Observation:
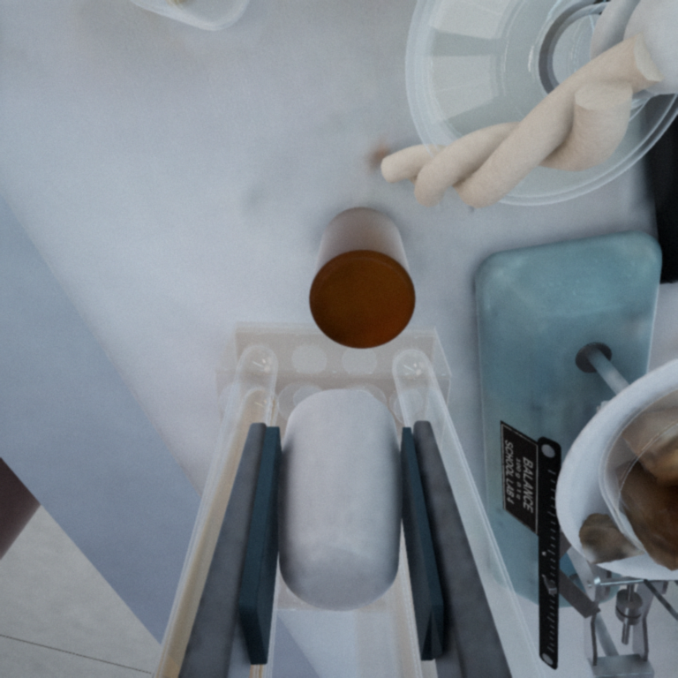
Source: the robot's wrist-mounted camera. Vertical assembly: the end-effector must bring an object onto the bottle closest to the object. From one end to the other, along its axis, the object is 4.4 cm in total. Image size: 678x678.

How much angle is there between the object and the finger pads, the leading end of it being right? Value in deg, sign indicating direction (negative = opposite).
2
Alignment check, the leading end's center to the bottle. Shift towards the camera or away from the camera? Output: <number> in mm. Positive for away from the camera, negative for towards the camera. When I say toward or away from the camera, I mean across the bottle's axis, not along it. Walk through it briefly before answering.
Leading end at [341, 431], bottle at [363, 305]
Gap along the axis ≈ 26.7 mm
Pushed straight on, it lands at [342, 378]
Its miss has a component of 73.4 px away from the camera
Scale that way ≈ 2.89 px/mm
Offset = 73.4 / 2.89 = 25.4 mm
=> -25.4
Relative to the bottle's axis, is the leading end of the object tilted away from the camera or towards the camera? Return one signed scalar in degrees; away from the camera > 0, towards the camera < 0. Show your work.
Leading end at [341, 431]
30 mm back along its center line: [339, 525]
If it were straight, that would be at [339, 518]
The difference has a component of 7.4 px away from the camera
At about 3.3 px/mm, that's 7.4 / 3.3 = 2.2 mm
Its back end leans asin(2.2 / 30) = 4° that way, so its leading end points towards the camera
=> -4
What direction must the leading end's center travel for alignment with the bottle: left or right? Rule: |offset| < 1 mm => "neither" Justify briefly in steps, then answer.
Leading end at [341, 431], bottle at [363, 305]
Gap along the axis ≈ 26.7 mm
Pushed straight on, it lands at [342, 378]
Its miss has a component of 21.8 px left
Scale that way ≈ 3.27 px/mm
Offset = 21.8 / 3.27 = 6.7 mm
=> Right
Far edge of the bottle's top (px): [363, 350]
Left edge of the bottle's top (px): [312, 306]
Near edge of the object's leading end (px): [339, 387]
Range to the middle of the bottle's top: 14.6 cm
